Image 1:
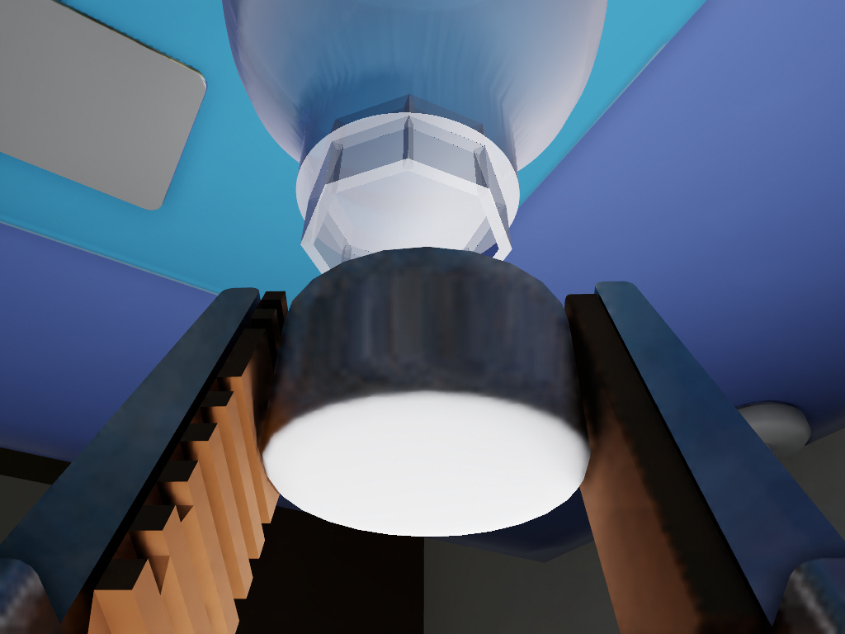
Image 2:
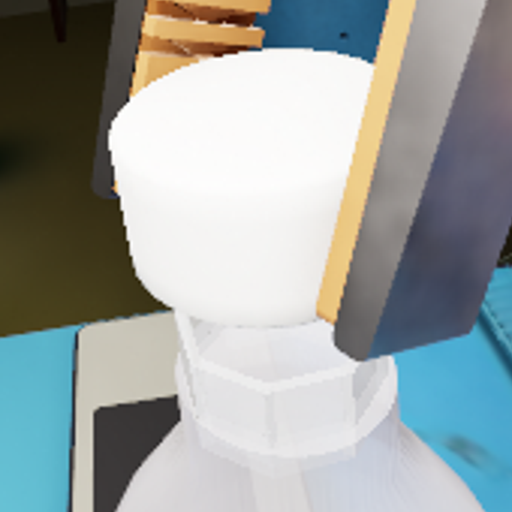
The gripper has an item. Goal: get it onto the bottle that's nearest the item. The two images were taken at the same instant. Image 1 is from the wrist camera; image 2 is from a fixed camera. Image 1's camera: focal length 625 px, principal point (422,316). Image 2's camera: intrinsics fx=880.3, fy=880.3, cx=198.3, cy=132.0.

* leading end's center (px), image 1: (426,340)
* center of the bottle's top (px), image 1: (407,247)
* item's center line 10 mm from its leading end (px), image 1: (425,423)
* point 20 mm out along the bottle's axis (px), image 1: (402,392)
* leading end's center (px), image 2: (273,240)
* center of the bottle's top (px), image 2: (278,315)
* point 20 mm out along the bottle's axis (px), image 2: (265,166)
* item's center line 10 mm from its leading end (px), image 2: (264,159)
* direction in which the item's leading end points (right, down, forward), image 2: [0.13, 0.88, 0.46]
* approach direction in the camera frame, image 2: [0.12, 0.88, 0.46]
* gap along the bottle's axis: 12.4 mm
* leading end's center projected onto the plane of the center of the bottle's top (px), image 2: (281,331)
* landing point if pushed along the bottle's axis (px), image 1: (426,257)
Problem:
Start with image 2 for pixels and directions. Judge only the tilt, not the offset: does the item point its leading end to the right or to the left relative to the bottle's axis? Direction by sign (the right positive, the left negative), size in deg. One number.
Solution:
+1
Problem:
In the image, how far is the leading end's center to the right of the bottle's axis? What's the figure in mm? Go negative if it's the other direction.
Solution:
+0.1
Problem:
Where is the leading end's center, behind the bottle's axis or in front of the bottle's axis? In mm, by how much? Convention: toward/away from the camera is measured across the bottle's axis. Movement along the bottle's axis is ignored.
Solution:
2.8 mm in front
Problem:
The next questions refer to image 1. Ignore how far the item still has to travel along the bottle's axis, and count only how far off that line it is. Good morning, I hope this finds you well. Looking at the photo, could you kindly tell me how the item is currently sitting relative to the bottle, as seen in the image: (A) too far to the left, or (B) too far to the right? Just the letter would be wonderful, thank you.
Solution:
B
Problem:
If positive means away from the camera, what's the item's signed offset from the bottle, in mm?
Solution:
+1.6 mm
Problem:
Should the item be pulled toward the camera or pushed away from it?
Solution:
pulled
